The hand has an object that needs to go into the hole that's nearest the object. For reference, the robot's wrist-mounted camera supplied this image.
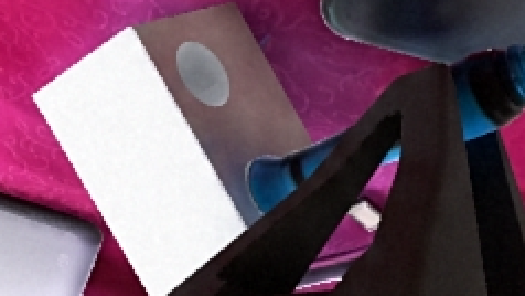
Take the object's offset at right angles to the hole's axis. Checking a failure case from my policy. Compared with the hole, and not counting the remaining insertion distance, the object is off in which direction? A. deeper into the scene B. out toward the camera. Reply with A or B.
B
